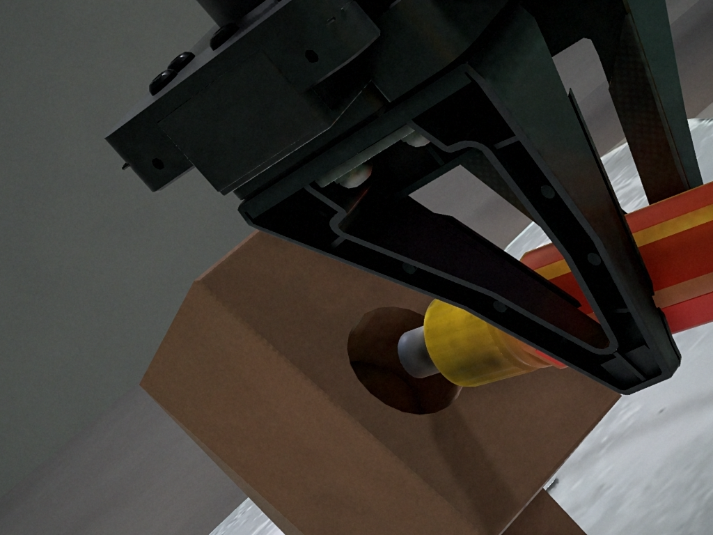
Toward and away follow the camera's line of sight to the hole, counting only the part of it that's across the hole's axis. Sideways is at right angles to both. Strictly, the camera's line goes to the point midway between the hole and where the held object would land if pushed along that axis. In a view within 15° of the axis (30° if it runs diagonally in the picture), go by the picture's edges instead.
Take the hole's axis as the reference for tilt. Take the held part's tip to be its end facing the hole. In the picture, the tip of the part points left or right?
left

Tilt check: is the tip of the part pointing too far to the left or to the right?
left

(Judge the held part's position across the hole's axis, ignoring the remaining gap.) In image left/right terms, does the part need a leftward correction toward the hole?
Yes
